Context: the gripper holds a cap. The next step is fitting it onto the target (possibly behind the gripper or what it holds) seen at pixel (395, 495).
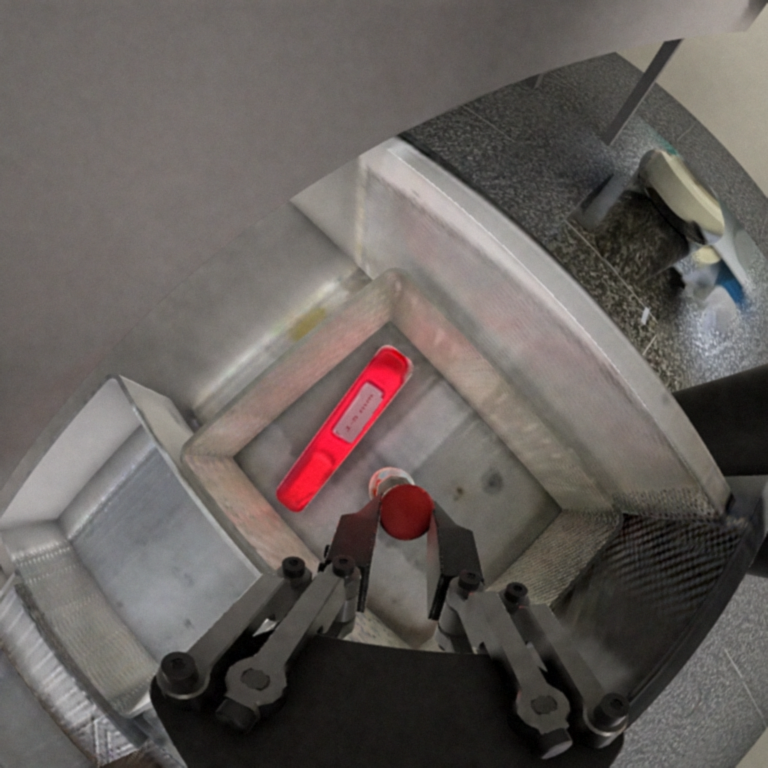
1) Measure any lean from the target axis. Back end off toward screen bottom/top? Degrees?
Toward screen top, 4°
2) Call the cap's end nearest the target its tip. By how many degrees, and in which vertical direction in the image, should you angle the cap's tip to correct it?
4° up
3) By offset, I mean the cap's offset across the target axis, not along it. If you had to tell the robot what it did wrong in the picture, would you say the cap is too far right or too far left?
I'd say it's too far right.
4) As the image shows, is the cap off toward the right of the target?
Yes
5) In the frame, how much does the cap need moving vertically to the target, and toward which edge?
6.1 mm, toward the top edge
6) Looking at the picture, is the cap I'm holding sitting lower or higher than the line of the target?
lower
